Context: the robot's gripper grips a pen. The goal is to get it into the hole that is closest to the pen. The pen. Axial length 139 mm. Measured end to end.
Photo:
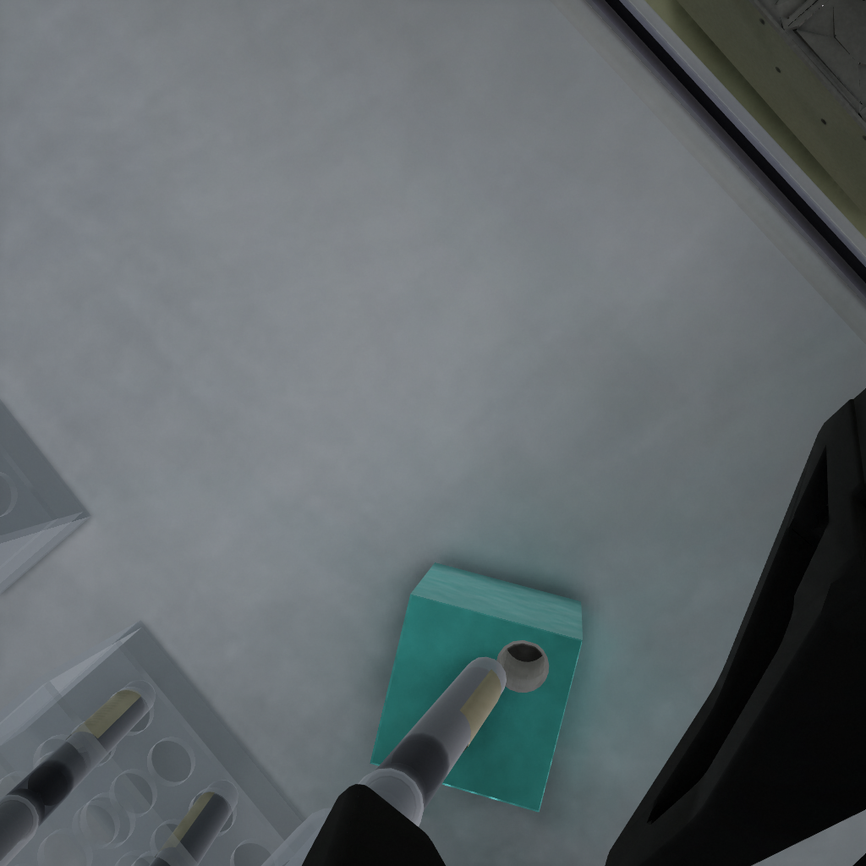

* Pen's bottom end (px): (487, 675)
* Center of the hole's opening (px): (521, 666)
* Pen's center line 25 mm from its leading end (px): (465, 704)
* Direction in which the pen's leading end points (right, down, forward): [0.23, -0.01, 0.97]
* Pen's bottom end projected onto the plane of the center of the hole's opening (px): (488, 672)
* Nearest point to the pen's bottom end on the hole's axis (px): (521, 669)

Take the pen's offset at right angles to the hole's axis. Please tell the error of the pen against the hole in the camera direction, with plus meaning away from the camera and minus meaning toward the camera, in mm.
+3.4 mm

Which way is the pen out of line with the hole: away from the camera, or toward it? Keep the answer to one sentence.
It is out of line away from the camera.

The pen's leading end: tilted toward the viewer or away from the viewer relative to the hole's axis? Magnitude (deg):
0.7° away

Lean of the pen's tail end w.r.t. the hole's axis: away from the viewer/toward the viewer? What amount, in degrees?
0.7° toward
